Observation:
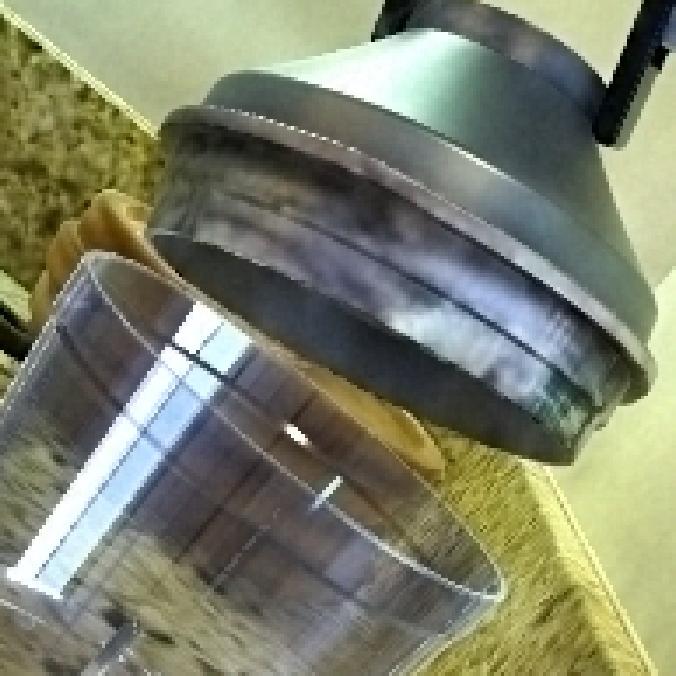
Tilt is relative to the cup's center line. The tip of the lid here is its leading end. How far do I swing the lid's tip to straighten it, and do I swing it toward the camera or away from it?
15°, away from the camera

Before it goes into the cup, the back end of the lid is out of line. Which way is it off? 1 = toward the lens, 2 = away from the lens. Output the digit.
2

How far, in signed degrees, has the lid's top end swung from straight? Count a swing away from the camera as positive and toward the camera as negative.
+15°

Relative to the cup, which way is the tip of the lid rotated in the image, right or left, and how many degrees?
Right, 11 degrees
